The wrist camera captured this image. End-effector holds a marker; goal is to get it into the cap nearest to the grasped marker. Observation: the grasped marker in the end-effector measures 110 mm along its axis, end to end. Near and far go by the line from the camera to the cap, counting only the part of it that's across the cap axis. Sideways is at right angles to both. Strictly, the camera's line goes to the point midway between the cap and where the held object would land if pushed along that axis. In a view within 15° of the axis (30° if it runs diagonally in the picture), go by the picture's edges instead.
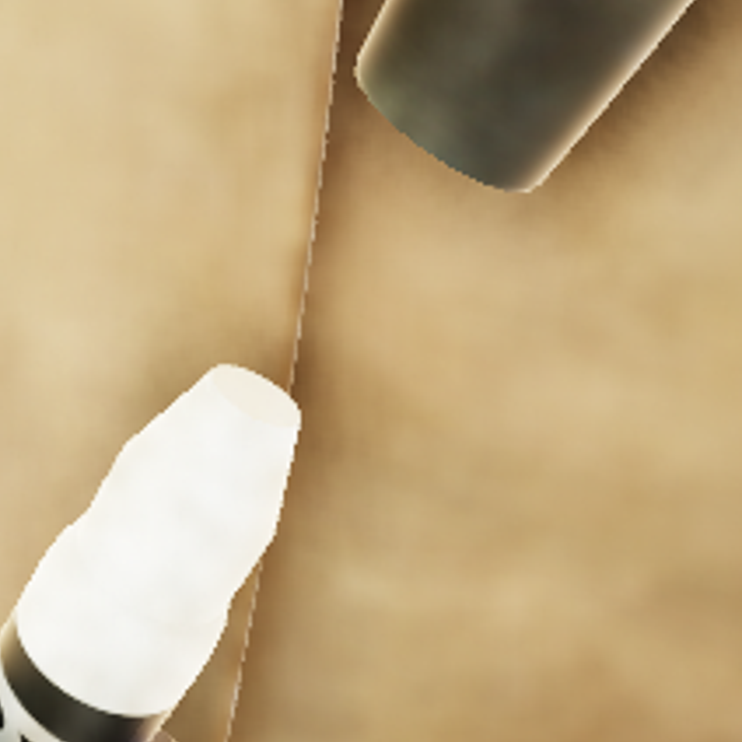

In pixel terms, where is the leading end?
[256, 395]

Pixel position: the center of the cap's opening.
[448, 121]

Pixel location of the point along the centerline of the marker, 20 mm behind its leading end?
[145, 577]

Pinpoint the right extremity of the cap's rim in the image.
[534, 182]

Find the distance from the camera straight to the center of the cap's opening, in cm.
8.2 cm

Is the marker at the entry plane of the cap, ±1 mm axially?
No

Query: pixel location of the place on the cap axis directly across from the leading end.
[267, 387]

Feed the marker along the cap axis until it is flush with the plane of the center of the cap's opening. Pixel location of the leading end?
[440, 125]

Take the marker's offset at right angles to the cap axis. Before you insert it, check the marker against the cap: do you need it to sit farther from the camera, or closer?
Farther

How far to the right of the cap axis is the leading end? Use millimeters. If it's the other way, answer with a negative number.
0

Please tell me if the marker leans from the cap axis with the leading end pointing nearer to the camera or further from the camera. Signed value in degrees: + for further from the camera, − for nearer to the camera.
10

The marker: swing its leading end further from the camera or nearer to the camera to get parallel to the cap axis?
Nearer

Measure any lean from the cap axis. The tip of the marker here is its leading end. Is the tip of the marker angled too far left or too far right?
Too far left
